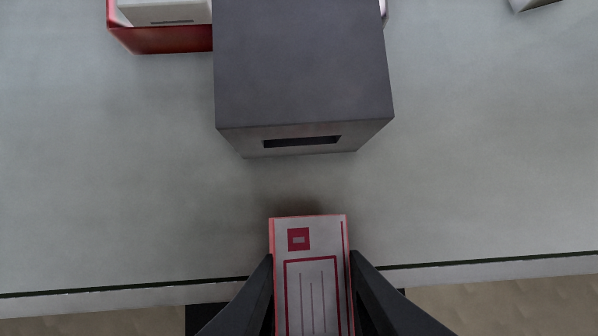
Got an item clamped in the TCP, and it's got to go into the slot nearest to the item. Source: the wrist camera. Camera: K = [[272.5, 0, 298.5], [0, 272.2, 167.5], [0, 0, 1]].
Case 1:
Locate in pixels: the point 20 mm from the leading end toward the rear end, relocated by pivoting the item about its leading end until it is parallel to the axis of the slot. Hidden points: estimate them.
[310, 266]
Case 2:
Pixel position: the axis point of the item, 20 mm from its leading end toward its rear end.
[309, 266]
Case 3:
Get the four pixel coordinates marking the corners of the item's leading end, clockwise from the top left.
[268, 217], [335, 214], [346, 214], [272, 218]
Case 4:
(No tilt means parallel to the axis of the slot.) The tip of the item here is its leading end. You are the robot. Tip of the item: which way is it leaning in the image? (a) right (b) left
a
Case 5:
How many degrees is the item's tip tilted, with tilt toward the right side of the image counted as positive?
2°
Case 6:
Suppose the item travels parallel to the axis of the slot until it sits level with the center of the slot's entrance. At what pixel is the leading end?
[301, 145]
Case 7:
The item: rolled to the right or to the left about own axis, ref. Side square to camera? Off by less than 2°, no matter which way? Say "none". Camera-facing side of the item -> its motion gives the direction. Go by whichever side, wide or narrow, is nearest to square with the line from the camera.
right
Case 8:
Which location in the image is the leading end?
[306, 216]
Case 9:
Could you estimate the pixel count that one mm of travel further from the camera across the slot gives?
0.6
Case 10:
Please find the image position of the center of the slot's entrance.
[300, 141]
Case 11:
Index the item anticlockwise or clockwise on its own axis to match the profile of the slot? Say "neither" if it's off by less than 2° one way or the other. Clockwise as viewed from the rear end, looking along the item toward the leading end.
anticlockwise
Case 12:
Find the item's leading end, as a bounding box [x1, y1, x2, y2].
[268, 214, 346, 218]
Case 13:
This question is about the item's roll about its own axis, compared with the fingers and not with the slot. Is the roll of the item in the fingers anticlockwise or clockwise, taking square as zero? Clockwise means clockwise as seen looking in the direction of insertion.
clockwise
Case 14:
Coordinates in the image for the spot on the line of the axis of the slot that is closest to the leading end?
[306, 216]
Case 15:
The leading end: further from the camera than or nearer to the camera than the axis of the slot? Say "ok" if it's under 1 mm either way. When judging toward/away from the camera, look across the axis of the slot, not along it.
further
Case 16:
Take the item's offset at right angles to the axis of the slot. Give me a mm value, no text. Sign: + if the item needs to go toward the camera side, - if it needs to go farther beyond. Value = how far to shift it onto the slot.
6.2
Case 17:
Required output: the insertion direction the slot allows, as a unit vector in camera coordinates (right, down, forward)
[-0.08, -0.99, 0.15]
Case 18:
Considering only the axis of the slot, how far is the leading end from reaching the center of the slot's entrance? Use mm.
29.8 mm
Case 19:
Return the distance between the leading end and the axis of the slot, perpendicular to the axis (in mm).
6.2
